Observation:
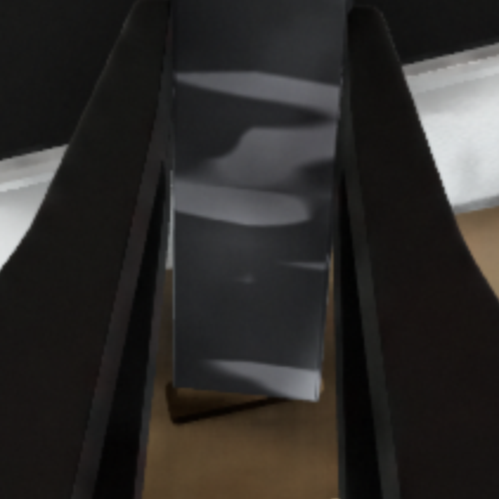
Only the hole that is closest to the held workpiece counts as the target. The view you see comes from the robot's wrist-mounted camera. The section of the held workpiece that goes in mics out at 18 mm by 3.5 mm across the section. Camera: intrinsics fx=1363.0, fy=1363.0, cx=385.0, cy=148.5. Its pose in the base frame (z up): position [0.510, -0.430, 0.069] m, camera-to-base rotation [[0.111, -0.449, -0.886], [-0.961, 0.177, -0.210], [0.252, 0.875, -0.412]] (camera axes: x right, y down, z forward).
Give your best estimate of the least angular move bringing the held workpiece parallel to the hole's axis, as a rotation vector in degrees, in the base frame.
[0, -23, 5]

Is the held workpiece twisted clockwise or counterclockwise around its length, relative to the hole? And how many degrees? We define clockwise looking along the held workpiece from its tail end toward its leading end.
20° clockwise
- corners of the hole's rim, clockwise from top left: (163,383), (315,351), (325,393), (171,426)
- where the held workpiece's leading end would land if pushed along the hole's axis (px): (245,407)
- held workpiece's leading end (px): (247,386)
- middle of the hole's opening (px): (244,388)

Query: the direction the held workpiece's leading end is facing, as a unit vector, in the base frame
[-0.92, 0.09, 0.39]

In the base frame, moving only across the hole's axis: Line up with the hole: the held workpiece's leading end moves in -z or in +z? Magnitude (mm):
2.5 mm -z
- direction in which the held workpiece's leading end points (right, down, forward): [-0.09, 0.77, 0.63]

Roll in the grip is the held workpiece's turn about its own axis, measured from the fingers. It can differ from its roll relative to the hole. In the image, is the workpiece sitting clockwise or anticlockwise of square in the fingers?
clockwise

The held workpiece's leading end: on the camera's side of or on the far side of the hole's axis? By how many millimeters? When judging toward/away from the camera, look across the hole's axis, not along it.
2.5 mm to the camera's side

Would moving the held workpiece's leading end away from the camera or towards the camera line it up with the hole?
away

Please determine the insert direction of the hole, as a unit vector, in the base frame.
[-1.00, 0.00, 0.00]
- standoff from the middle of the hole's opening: 9.2 mm

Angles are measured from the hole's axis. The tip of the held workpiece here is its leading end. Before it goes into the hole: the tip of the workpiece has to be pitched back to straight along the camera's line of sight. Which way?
Away from the lens
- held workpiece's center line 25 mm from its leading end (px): (253,239)
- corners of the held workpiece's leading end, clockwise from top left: (176,368), (321,382), (318,404), (172,389)
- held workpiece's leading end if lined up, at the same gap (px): (246,366)
